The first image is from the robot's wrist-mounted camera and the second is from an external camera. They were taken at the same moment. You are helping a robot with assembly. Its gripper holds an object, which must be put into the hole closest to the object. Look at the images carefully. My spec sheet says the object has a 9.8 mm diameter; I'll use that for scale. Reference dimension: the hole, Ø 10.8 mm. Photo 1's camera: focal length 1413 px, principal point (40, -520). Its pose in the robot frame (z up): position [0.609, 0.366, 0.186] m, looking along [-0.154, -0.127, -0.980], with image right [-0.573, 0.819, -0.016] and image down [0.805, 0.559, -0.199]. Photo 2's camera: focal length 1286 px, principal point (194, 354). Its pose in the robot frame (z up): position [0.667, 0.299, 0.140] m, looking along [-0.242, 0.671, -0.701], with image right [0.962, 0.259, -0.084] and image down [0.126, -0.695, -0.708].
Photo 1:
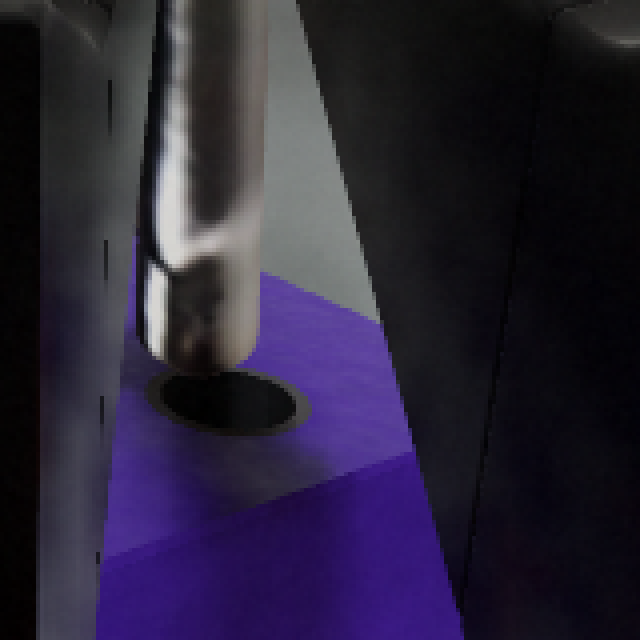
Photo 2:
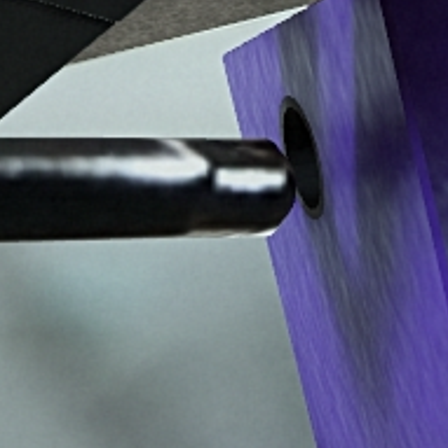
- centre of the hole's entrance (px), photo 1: (227, 398)
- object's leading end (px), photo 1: (195, 350)
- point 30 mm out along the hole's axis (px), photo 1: (233, 3)
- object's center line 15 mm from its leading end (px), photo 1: (200, 176)
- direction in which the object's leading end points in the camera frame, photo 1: [-0.02, 0.99, 0.10]
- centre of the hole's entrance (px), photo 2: (301, 158)
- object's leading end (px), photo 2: (283, 187)
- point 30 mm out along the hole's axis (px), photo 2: (18, 231)
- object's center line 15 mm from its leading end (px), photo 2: (145, 188)
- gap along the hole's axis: 3.0 mm
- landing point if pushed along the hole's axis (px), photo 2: (310, 180)
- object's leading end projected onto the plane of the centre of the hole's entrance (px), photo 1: (194, 391)
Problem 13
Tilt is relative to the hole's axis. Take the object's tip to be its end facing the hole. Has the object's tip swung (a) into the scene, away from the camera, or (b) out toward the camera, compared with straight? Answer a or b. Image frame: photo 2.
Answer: a
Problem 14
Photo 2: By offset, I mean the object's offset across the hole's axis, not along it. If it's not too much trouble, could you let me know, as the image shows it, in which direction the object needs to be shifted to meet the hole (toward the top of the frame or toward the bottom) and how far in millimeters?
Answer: Toward the top of the frame, 2.4 mm
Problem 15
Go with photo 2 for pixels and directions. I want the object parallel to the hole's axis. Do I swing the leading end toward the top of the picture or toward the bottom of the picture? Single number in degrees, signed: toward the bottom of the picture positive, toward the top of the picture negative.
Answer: -13
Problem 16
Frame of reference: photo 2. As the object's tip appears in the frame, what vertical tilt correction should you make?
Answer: Tip tilted up
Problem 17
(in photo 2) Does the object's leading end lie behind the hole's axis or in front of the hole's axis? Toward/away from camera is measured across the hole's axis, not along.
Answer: in front
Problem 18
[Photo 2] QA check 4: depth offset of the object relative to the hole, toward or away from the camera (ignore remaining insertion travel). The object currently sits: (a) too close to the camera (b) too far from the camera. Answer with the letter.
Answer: a
